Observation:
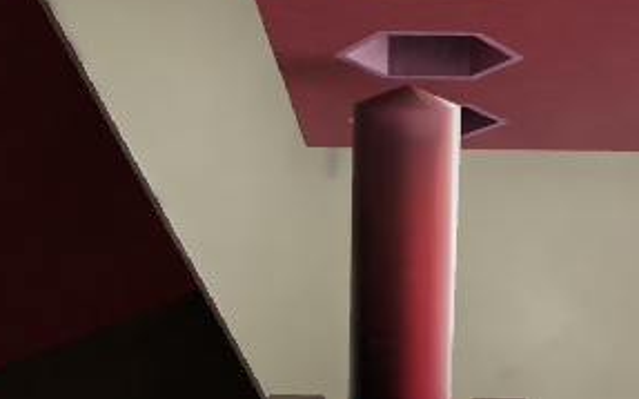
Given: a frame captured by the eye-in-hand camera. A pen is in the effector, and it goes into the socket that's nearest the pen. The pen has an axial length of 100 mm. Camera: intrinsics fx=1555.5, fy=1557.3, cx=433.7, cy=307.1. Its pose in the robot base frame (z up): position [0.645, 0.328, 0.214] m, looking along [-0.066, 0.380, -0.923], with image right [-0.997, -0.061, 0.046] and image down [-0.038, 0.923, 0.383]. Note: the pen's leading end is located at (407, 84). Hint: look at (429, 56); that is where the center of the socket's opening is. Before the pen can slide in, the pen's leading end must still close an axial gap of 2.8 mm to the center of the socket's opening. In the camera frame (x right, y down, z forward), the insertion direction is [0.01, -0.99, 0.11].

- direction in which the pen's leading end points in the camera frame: [0.03, -0.96, -0.28]
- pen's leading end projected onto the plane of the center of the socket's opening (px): (407, 56)
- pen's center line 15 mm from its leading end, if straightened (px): (405, 238)

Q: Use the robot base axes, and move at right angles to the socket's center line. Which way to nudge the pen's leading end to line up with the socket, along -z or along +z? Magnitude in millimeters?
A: 0.0 mm

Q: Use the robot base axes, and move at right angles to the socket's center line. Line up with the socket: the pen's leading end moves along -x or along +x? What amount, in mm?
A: 2.0 mm -x

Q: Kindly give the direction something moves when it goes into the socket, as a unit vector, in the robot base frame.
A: [0.02, -0.88, -0.48]

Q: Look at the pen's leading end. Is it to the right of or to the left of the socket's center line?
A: left

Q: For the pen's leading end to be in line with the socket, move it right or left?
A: right

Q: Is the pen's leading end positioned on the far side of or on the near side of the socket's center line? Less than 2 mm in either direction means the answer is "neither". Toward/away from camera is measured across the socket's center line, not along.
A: neither

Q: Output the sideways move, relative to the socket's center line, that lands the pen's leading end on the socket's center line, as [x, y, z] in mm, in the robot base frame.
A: [-2.0, 0.0, 0.0]

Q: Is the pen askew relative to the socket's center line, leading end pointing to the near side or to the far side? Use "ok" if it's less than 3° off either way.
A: near side
